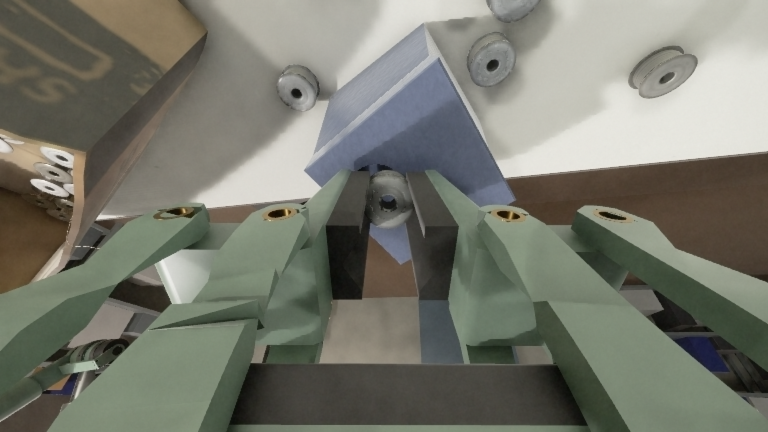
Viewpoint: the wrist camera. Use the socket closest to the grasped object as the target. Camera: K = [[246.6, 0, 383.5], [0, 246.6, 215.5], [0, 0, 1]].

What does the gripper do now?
Swing the grasped object's rear end 14.4° to the far side, pivoting on its leading end. Shift the grasped object 5 mm left. Then push it straight in.
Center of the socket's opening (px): (376, 190)
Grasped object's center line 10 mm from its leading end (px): (388, 201)
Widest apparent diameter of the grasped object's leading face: 51 px
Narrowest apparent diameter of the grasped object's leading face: 49 px
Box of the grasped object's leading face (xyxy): [362, 169, 413, 218]
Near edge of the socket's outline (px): (374, 164)
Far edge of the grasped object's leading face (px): (388, 219)
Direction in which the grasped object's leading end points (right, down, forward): [0.01, -0.33, 0.94]
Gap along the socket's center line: 5 mm
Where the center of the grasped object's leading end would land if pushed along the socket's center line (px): (387, 190)
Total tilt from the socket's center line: 14.5°
